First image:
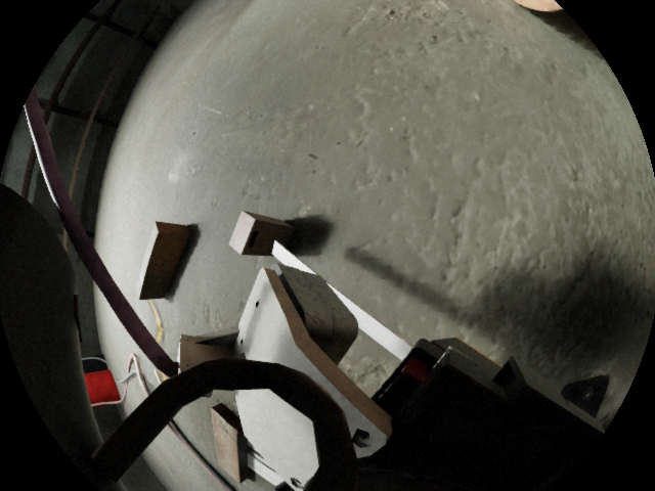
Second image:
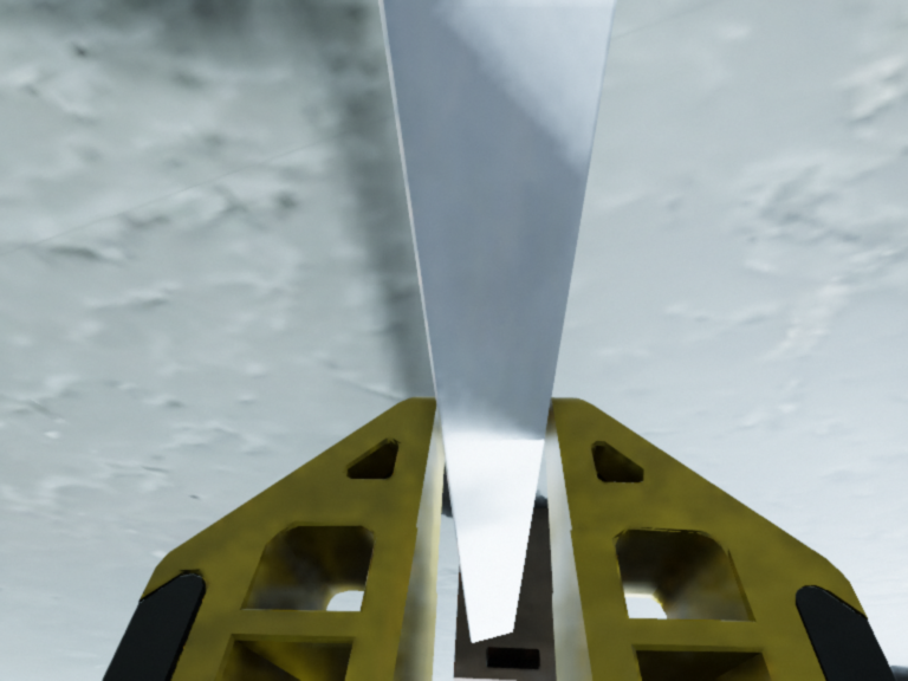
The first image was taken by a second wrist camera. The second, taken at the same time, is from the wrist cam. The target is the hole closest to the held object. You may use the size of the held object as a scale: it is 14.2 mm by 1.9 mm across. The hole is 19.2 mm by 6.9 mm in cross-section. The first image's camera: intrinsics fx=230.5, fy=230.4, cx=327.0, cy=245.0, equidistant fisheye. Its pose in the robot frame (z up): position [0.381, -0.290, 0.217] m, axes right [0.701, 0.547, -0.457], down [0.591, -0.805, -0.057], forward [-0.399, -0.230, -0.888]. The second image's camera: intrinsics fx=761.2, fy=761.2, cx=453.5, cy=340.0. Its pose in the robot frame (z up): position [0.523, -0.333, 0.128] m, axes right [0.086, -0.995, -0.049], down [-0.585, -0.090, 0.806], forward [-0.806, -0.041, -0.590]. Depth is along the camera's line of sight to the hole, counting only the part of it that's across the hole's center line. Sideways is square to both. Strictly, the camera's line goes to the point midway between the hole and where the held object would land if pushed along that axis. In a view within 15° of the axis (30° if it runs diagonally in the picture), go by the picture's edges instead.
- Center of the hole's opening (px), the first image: x=252, y=239
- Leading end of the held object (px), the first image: x=274, y=247
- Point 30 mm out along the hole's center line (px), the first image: x=272, y=254
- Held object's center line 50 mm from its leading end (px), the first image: x=310, y=278
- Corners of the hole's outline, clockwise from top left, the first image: x=253, y=230, x=258, y=231, x=251, y=248, x=246, y=248
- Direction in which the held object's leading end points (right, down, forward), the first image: [-0.70, -0.48, 0.53]
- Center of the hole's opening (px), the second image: x=512, y=658
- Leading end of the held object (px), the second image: x=491, y=634
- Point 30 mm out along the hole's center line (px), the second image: x=512, y=634
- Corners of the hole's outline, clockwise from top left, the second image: x=486, y=646, x=539, y=649, x=539, y=669, x=485, y=667
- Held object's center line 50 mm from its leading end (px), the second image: x=492, y=605
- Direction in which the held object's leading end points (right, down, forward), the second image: [0.04, 0.49, 0.87]
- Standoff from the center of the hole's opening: 27.9 mm
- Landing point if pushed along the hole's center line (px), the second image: x=493, y=656
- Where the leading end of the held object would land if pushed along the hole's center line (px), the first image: x=255, y=233

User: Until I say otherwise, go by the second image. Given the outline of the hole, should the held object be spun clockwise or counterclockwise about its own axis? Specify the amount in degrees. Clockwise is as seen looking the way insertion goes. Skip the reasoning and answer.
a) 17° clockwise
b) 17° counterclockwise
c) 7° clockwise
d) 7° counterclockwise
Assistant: a

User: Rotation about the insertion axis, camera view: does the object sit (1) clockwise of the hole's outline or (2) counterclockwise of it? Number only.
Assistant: 2

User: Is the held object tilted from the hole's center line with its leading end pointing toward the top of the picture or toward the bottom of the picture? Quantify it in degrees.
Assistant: Up, 7°

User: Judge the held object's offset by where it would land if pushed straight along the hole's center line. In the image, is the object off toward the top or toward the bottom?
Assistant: Top

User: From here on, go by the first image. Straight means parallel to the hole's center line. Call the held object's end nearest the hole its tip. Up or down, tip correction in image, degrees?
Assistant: Down 4°

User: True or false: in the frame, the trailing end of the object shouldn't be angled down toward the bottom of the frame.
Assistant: True

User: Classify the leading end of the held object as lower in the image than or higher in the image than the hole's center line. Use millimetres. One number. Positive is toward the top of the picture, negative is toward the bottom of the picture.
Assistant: 6.5
